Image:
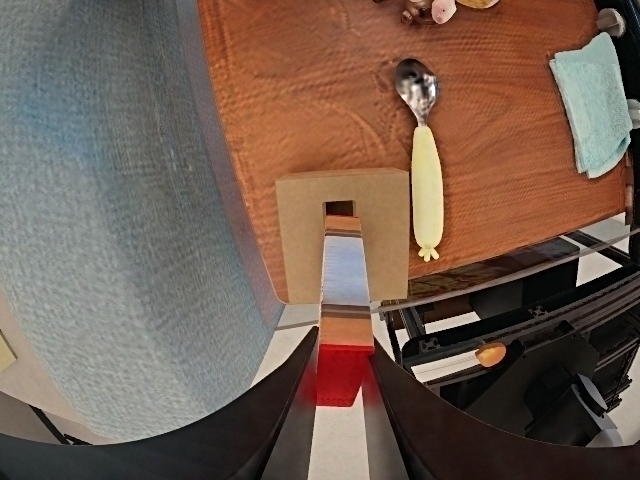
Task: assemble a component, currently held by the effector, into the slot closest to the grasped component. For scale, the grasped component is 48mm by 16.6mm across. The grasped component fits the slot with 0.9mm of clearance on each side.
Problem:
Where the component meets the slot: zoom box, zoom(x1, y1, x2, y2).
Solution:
zoom(210, 140, 490, 420)
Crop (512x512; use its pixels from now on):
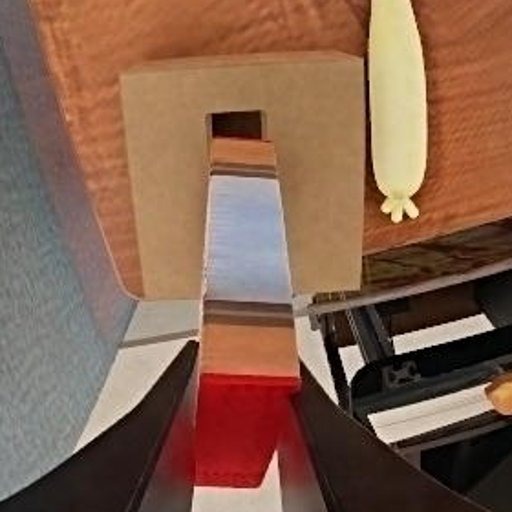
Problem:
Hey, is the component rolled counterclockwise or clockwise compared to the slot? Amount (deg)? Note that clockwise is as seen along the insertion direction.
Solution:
8 deg clockwise
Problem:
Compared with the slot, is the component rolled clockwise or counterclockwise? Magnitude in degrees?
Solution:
8 deg clockwise
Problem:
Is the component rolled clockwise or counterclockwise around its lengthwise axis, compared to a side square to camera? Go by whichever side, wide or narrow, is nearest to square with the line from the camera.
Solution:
Clockwise
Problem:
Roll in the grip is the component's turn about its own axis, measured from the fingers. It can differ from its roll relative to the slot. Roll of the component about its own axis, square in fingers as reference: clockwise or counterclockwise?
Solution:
Clockwise
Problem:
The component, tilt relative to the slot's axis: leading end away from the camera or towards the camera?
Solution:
Towards
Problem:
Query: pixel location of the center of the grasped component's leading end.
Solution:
(235, 206)
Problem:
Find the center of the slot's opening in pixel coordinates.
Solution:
(240, 190)
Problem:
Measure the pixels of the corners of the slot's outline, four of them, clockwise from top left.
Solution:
(204, 113), (266, 109), (272, 261), (215, 264)
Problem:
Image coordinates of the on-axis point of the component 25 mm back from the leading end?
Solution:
(235, 267)
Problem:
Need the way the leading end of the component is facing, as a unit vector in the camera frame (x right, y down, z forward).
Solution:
[0.04, -0.59, 0.81]
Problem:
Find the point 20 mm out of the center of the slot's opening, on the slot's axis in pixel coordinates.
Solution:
(241, 213)
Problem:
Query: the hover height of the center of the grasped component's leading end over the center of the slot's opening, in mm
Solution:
10
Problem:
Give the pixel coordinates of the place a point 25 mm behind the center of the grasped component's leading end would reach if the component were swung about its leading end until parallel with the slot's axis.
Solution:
(235, 241)
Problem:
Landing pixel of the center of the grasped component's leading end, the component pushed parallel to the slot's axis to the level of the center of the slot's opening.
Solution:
(235, 196)
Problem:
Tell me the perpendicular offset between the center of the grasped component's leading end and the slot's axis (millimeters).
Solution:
2
